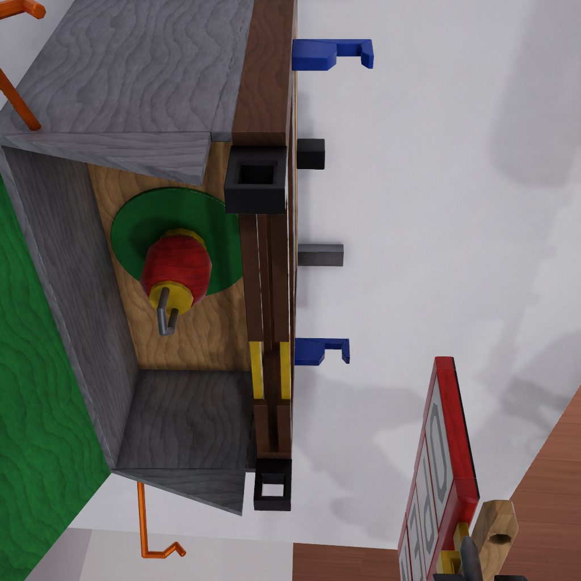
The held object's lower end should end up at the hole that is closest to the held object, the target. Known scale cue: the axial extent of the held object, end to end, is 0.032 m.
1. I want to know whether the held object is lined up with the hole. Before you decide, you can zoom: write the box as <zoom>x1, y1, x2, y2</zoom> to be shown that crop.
<zoom>390, 411, 560, 581</zoom>
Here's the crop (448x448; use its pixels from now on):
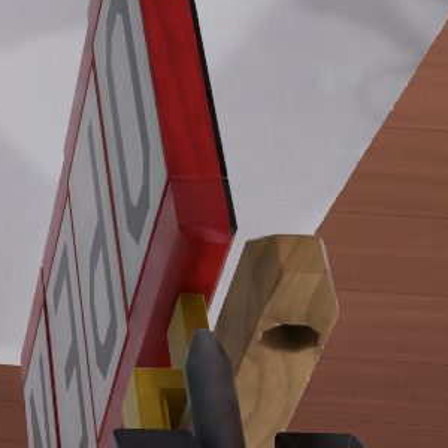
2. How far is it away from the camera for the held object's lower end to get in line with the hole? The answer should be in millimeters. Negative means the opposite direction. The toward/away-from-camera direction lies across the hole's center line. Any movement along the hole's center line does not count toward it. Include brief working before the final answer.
Leading end at (202, 330), hole at (288, 338)
Gap along the axis ≈ 1.6 mm
Pushed straight in, it lands at (200, 317)
Its miss has a component of 29.9 px towards the camera
Scale that way ≈ 4.09 px/mm
Offset = 29.9 / 4.09 = 7.3 mm
Final answer: 7.3
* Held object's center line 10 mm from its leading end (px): (216, 422)
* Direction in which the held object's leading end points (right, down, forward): [0.02, -0.74, 0.67]
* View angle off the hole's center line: 65°
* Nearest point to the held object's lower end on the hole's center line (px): (291, 352)
